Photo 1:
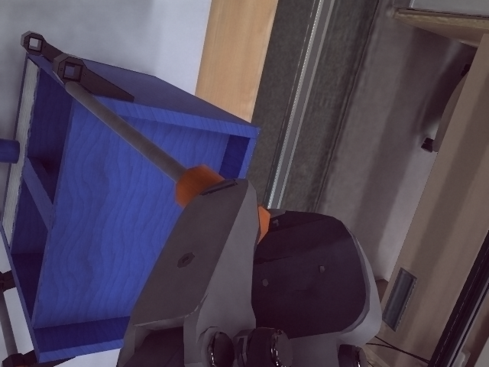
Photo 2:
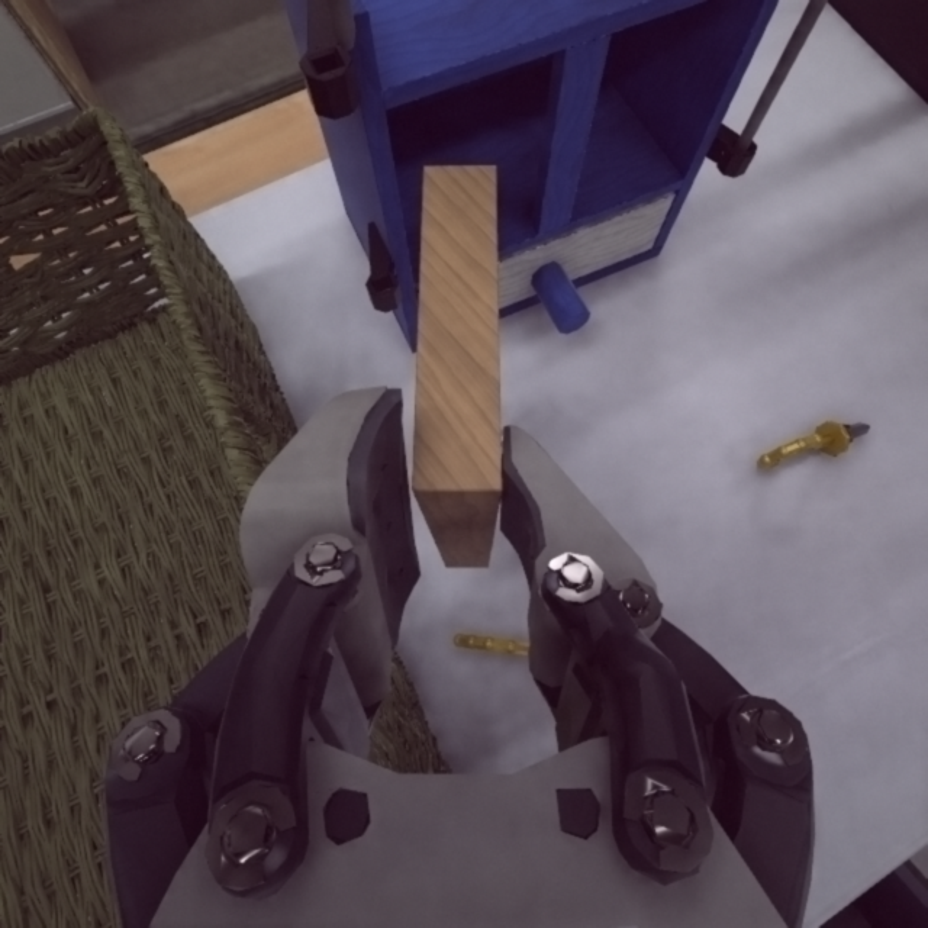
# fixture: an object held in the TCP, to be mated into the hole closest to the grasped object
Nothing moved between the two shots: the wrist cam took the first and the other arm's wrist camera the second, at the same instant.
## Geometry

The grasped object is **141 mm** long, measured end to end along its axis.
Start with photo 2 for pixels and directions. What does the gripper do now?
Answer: Tilt the object's back end 7 deg towards the camera, pivoting on its leading end. Move the object 6.5 mm left. Then push it straight in.
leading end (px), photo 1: (68, 85)
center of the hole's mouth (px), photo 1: (72, 72)
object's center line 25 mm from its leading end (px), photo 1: (88, 100)
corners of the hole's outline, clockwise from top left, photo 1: (66, 62), (82, 66), (79, 81), (63, 77)
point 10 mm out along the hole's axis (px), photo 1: (78, 76)
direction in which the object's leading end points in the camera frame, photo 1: [-0.63, -0.44, 0.64]
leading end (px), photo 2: (347, 47)
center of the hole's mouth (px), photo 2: (325, 60)
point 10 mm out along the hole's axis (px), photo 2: (315, 20)
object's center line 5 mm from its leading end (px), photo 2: (343, 26)
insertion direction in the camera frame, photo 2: [0.02, 0.32, 0.95]
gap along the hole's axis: 2.4 mm
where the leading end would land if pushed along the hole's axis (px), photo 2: (349, 57)
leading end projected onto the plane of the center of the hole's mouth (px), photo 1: (67, 84)
